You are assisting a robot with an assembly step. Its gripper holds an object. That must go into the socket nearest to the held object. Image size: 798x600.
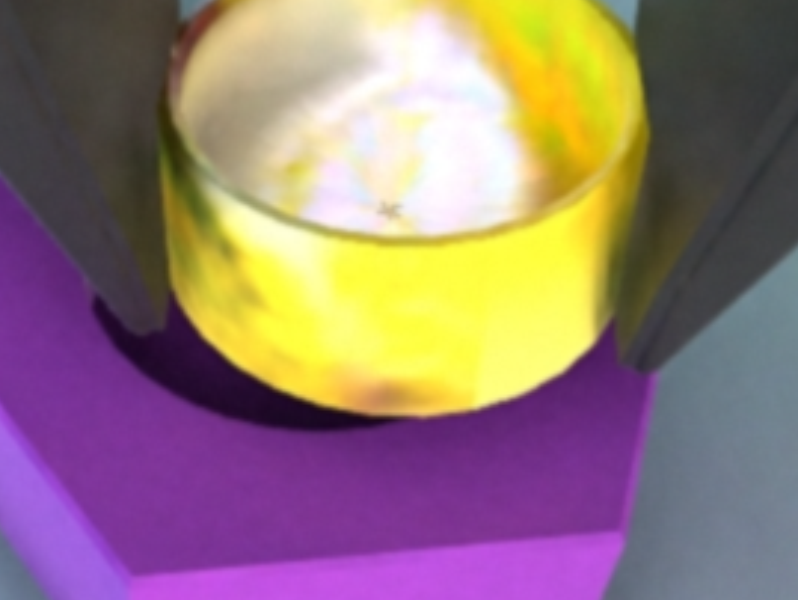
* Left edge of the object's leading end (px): [166, 216]
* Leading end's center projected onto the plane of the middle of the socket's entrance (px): [380, 281]
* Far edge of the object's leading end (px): [399, 86]

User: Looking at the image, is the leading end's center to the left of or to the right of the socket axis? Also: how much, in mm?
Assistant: 7 mm right
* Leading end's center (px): [387, 233]
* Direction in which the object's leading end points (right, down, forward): [0.10, 0.71, 0.70]
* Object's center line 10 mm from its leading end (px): [392, 148]
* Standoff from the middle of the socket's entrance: 6 mm

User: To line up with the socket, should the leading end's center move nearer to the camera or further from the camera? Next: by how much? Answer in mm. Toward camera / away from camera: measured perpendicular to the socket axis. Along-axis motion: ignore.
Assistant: 2 mm further
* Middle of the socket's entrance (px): [300, 251]

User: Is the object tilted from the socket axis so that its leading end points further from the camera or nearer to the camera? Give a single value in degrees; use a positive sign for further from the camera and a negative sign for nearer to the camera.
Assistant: +4

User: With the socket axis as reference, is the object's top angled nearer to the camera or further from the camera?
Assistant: Nearer
